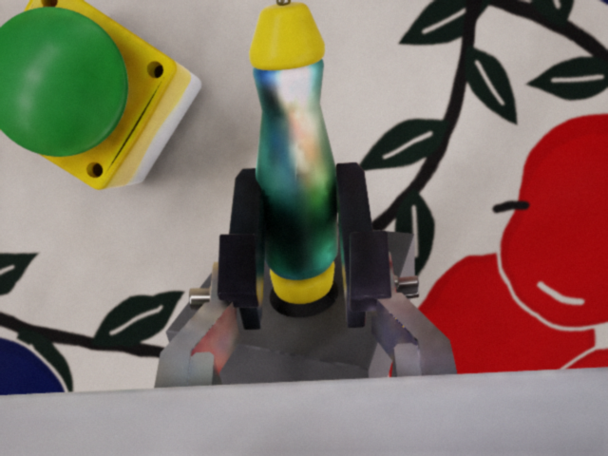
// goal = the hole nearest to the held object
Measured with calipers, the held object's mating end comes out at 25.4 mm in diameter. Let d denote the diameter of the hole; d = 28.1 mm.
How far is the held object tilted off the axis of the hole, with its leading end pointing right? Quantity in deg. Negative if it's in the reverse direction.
-1

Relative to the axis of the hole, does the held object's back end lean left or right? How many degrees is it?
1° right

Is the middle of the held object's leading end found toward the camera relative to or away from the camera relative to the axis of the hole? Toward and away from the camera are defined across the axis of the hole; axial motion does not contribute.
Toward

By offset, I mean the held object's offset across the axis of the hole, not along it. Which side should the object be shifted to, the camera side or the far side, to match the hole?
The far side, 1.8 mm.

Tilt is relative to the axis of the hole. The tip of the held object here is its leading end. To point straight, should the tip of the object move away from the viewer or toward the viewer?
away
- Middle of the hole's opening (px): [303, 293]
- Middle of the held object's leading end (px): [303, 288]
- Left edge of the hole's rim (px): [268, 298]
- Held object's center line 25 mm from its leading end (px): [296, 233]
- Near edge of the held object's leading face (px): [306, 306]
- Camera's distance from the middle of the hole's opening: 22.0 cm
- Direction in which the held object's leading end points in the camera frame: [0.11, 0.86, 0.49]
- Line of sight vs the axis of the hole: 51°
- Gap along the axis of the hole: 4.0 mm
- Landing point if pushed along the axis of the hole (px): [304, 296]
